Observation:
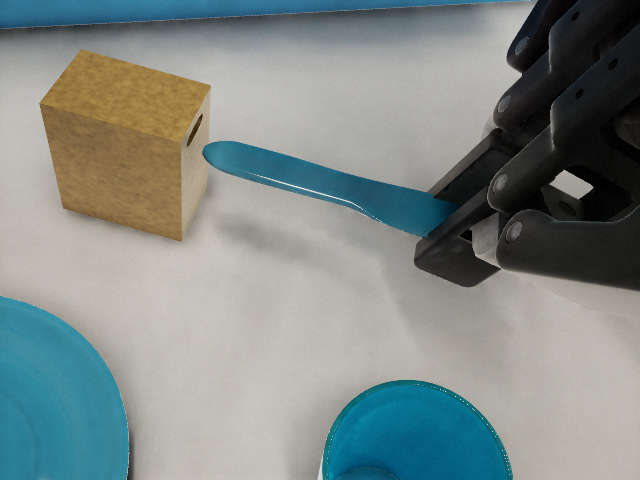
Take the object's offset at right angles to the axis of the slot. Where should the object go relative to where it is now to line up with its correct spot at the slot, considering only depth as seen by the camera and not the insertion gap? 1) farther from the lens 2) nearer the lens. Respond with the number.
2
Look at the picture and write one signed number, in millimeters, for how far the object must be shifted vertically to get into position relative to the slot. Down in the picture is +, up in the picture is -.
-5 mm
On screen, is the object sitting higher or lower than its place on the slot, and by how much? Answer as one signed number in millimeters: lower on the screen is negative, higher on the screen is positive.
-5 mm
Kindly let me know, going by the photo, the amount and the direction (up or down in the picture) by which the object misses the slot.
Down, 5 mm
